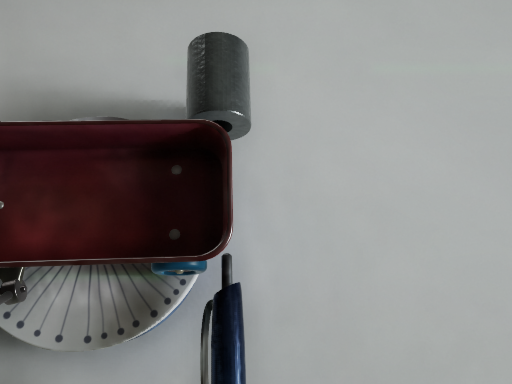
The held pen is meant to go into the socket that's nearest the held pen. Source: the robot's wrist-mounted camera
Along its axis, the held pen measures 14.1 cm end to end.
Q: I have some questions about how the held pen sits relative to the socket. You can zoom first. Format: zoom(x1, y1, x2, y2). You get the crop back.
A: zoom(50, 70, 350, 370)
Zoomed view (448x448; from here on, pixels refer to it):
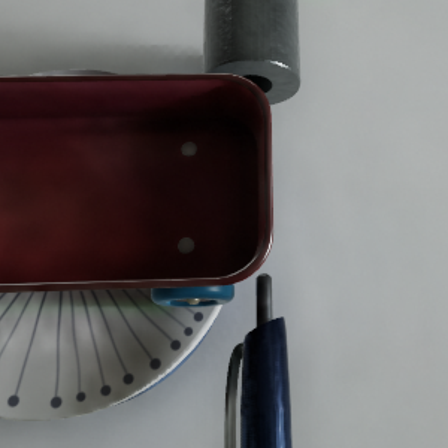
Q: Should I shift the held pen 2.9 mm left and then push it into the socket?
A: No. Swing the held pen's back end 8° farther from the camera, pivoting on its leading end. Then make that move, and guide it straight in.
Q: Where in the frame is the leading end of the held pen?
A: (263, 274)
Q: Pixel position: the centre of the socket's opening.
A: (251, 85)
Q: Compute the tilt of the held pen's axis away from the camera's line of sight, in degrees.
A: 72
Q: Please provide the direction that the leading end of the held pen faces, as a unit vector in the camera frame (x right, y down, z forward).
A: [-0.05, -0.89, 0.45]
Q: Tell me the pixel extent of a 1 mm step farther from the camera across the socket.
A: 1.7
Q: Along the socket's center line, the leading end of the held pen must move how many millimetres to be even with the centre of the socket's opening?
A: 54.3 mm
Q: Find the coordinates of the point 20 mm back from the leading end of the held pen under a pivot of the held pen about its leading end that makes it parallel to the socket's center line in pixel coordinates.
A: (264, 355)
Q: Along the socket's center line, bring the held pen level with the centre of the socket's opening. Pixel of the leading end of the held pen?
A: (261, 86)
